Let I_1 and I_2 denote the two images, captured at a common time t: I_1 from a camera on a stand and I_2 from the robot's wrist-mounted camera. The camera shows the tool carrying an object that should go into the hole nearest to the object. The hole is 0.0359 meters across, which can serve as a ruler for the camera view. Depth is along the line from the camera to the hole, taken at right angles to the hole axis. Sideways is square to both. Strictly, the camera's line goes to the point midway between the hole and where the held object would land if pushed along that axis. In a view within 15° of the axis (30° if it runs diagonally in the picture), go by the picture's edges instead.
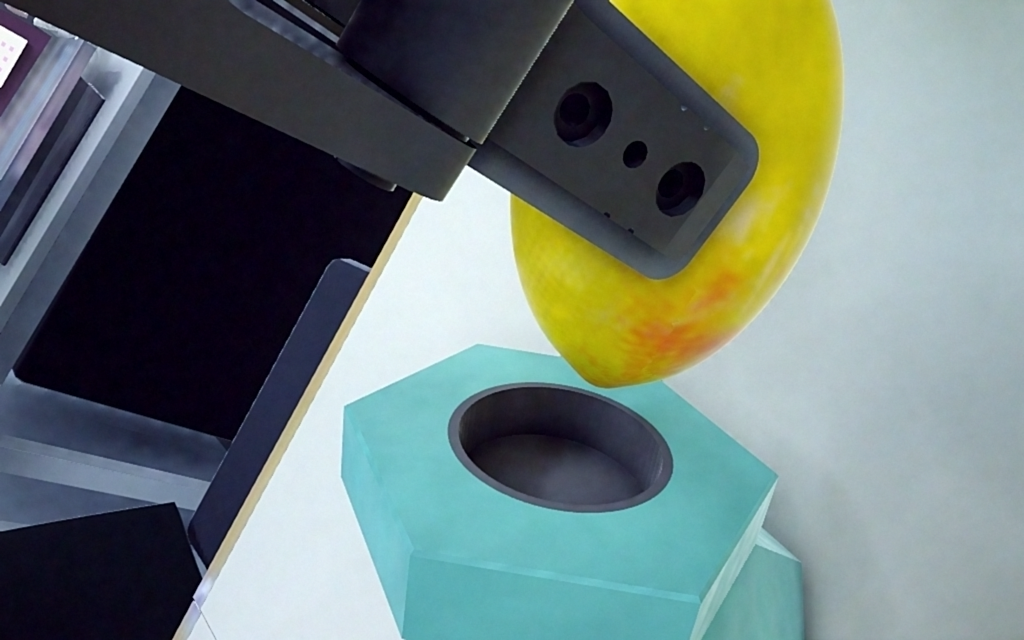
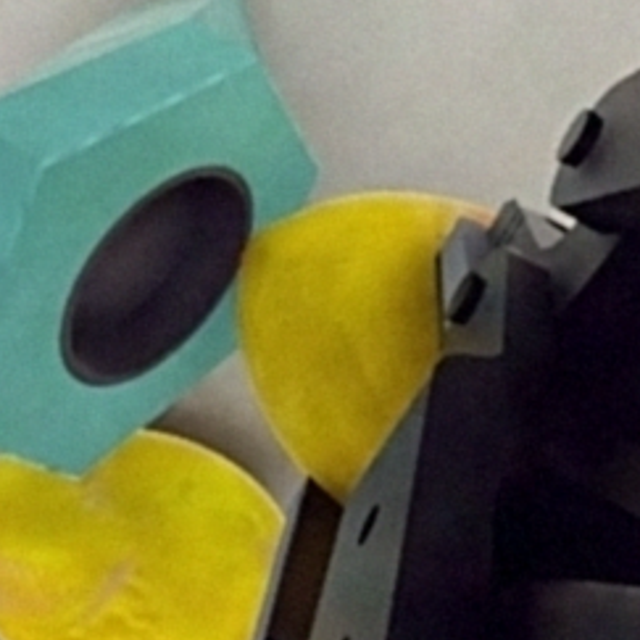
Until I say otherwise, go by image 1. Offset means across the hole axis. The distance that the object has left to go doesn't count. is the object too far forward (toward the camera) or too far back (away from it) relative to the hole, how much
too far back, 13.2 mm
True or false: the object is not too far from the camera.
False
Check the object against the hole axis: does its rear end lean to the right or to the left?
right
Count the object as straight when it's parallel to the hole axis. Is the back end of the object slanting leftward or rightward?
It slants rightward.
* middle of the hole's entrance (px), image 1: (560, 437)
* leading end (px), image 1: (597, 384)
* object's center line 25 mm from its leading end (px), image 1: (637, 261)
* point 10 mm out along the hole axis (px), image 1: (569, 387)
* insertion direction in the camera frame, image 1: [-0.13, 0.91, 0.39]
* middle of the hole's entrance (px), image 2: (166, 276)
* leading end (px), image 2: (251, 242)
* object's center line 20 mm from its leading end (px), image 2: (346, 306)
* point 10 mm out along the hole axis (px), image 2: (211, 308)
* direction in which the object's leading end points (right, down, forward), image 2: [-0.82, -0.46, 0.33]
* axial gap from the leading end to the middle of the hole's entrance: 4.9 mm
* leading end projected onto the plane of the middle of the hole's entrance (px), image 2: (230, 228)
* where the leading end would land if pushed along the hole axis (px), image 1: (592, 407)
